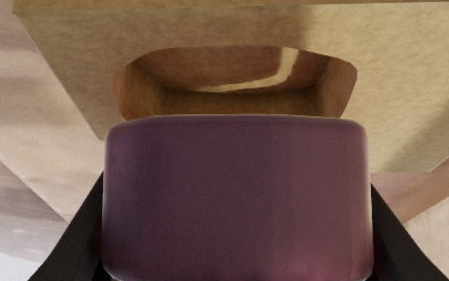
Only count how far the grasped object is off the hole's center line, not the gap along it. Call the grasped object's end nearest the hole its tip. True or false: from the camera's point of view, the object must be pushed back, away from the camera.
True

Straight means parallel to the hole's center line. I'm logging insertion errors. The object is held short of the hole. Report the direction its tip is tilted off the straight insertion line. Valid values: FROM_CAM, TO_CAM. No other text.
TO_CAM

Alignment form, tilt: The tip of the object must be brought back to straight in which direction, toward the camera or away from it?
The tip must be brought back 16° away from the camera.

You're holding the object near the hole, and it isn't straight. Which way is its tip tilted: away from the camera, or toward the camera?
toward
